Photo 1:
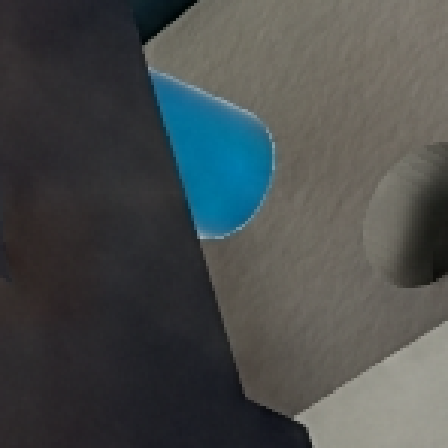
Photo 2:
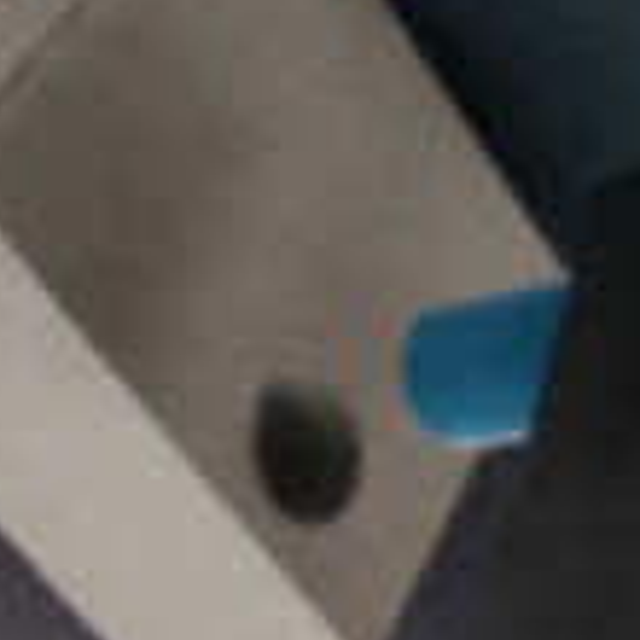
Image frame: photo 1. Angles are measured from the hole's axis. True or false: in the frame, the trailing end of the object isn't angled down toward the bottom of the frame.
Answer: False

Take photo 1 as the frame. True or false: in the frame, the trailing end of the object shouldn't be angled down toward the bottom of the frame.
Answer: True

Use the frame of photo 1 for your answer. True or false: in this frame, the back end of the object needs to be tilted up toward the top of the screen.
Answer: True

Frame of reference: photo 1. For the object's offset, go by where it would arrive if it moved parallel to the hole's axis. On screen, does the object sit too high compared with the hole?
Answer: No

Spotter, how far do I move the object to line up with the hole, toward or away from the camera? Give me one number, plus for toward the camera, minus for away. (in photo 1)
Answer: +2 mm

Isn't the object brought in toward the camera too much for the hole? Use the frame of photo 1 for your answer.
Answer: No

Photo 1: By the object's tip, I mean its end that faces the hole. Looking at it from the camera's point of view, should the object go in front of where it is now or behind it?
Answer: front
